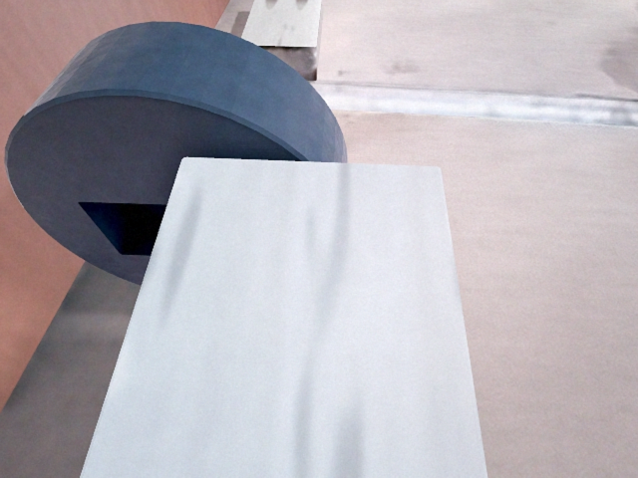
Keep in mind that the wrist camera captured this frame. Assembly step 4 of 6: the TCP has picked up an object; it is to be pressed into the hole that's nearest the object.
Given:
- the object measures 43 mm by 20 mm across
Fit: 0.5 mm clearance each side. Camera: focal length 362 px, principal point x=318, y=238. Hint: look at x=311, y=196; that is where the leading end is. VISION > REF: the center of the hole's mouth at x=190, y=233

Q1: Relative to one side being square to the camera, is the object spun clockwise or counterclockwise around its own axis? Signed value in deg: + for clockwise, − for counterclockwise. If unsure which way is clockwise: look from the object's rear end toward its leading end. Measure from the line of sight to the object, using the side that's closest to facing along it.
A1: -4
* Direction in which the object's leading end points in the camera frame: [0.05, -0.86, 0.50]
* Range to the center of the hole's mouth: 9.2 cm
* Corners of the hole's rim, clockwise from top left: x=76, y=201, x=278, y=208, x=286, y=260, x=120, y=254
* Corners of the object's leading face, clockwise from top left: x=181, y=155, x=441, y=165, x=414, y=229, x=212, y=220
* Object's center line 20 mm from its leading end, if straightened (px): x=303, y=291
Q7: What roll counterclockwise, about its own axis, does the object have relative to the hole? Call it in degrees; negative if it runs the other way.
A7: -1
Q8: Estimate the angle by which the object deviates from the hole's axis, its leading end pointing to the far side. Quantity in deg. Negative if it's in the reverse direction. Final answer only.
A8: -5
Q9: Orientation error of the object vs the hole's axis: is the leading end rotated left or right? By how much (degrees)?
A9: Left, 1°
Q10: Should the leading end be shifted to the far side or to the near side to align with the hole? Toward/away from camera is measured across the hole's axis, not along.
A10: Far side
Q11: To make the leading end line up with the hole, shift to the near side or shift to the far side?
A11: Far side
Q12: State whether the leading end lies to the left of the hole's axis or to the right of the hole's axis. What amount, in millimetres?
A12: Right, 23 mm
